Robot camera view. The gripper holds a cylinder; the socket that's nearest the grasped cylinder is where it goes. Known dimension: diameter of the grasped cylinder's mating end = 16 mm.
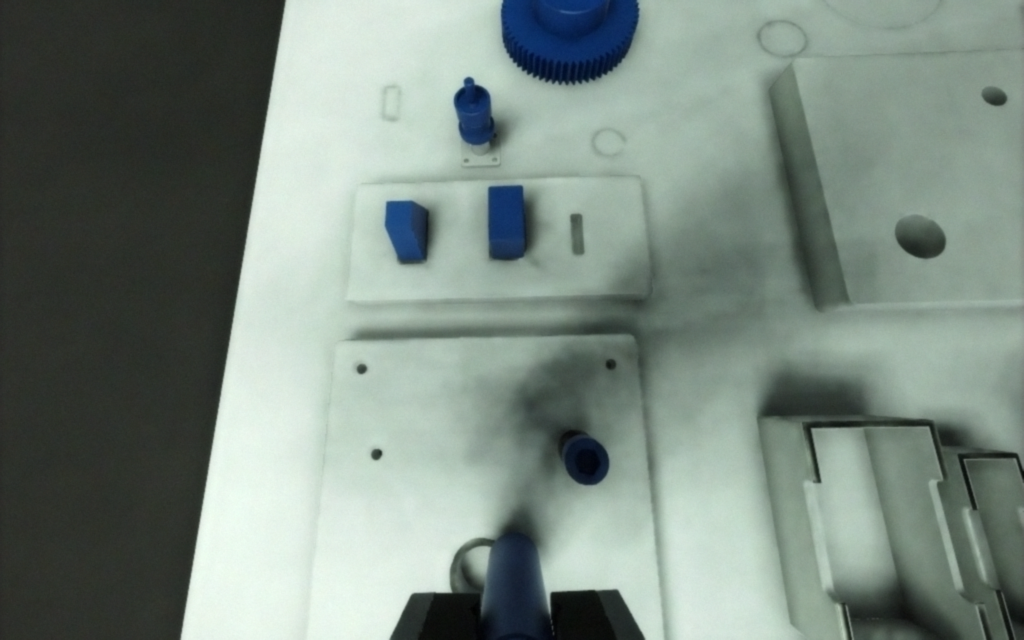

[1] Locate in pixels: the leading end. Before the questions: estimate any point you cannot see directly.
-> x=513, y=559
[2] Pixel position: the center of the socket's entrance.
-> x=483, y=576
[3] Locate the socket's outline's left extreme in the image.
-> x=456, y=571
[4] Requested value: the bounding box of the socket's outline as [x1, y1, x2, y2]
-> [456, 546, 509, 607]
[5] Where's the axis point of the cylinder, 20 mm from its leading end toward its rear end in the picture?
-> x=514, y=595
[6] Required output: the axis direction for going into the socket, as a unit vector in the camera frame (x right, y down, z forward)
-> [0.03, 0.21, 0.98]
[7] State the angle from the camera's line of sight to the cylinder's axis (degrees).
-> 22.2°
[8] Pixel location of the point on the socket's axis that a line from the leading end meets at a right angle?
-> x=482, y=578
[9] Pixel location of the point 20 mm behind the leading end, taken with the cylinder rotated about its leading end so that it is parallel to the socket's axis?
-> x=512, y=599
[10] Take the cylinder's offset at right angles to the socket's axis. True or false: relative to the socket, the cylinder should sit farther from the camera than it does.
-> True
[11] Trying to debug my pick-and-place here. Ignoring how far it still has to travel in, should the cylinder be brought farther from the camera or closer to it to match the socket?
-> Farther
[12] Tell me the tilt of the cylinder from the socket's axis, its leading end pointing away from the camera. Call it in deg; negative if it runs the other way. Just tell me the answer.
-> 2.4
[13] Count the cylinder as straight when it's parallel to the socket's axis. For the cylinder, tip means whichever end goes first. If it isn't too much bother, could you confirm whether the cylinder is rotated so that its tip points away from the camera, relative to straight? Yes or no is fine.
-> Yes
